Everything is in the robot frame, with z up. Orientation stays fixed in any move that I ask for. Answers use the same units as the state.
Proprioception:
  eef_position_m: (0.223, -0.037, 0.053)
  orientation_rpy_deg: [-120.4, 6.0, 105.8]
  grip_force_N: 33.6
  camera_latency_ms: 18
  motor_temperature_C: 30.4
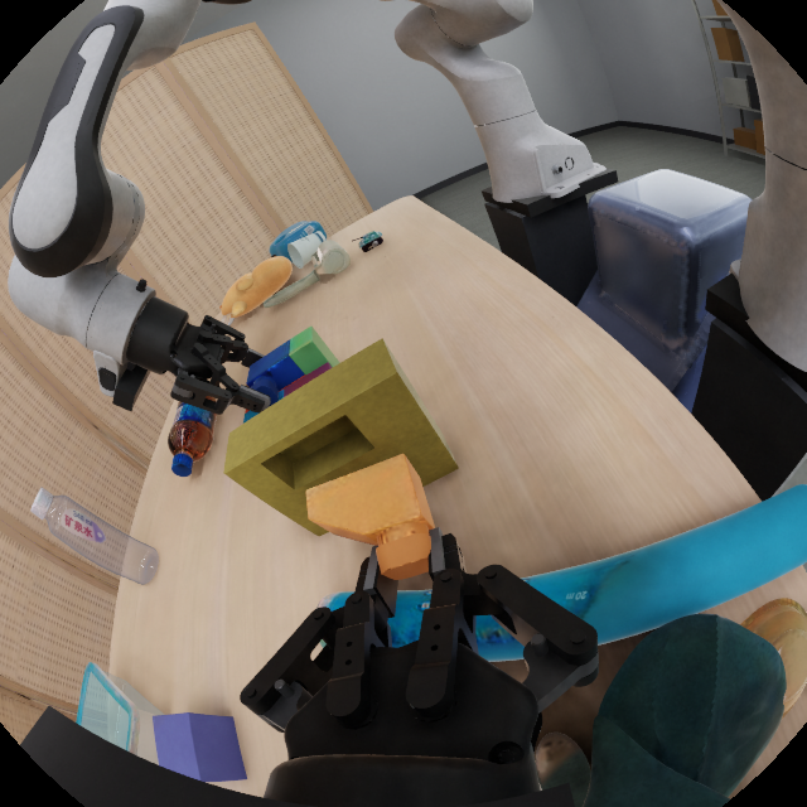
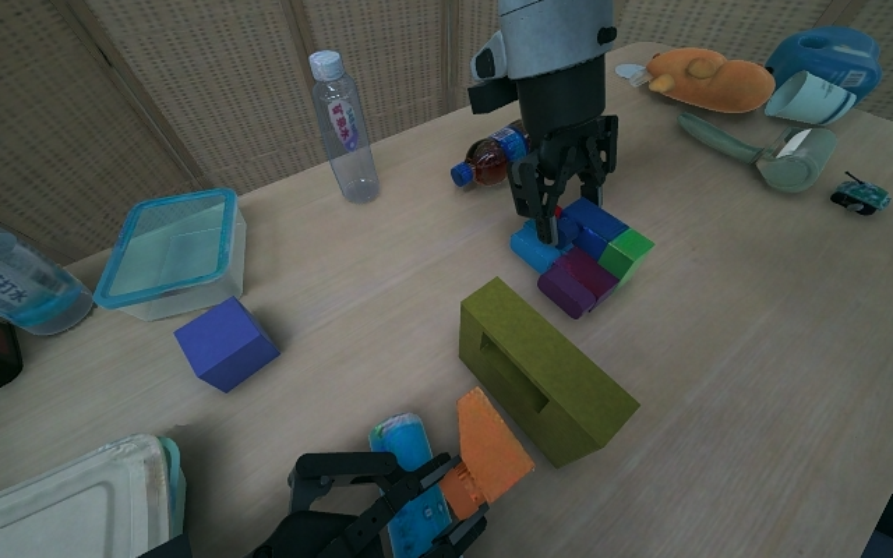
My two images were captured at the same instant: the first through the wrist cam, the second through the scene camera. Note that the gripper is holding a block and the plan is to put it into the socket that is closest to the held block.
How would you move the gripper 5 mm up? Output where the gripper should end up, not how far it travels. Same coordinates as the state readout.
(0.223, -0.037, 0.058)
